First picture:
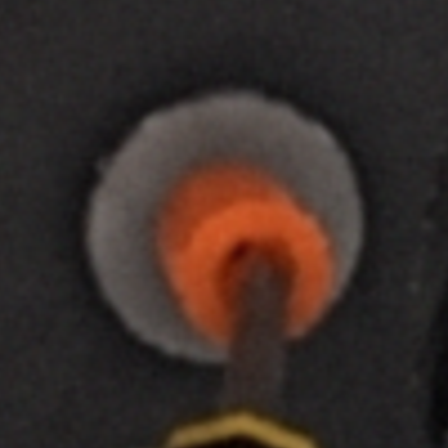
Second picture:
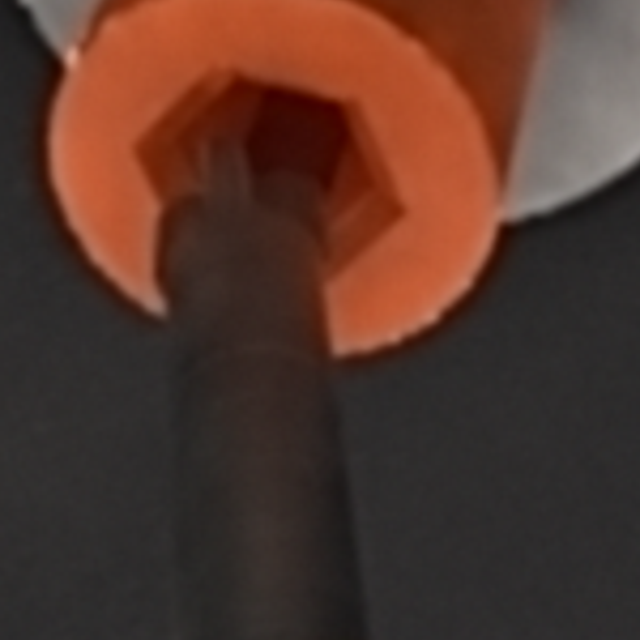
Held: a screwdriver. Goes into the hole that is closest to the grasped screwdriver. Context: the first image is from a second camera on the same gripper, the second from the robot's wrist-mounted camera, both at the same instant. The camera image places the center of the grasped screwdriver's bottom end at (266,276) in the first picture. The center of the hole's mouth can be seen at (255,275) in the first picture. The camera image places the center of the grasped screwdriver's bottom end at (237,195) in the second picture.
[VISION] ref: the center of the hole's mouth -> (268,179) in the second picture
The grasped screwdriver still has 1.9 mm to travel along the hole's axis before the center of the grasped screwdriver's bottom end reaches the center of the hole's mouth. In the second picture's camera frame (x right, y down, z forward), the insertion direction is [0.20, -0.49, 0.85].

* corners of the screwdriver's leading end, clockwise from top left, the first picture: (256,251), (294,268), (275,301), (237,284)
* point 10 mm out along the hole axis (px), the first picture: (266,290)
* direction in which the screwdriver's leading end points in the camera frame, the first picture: [0.14, -0.23, 0.96]
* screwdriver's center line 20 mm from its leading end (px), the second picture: (249,361)
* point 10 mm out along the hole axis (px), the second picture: (231,279)
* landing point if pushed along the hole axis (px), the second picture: (244,177)
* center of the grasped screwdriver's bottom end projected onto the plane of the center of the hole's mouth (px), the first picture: (264,273)
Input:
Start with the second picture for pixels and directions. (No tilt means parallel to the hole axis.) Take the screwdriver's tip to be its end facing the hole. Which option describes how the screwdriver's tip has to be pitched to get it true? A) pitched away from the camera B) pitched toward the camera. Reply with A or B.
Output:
B
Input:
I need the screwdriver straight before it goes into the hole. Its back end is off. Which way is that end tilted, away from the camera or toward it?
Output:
Toward the camera.
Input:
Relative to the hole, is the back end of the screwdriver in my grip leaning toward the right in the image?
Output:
Yes
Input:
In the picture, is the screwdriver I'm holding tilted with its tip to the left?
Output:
Yes
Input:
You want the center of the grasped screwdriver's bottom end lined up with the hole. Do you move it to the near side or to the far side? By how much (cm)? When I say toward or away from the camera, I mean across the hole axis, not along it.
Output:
0.05 cm to the near side
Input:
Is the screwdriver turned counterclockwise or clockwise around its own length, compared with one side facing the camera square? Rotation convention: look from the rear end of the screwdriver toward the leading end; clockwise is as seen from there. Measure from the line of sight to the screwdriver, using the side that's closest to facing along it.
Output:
clockwise
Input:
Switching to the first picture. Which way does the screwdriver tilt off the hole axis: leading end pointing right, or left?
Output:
right
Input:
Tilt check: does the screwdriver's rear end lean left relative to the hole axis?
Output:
yes
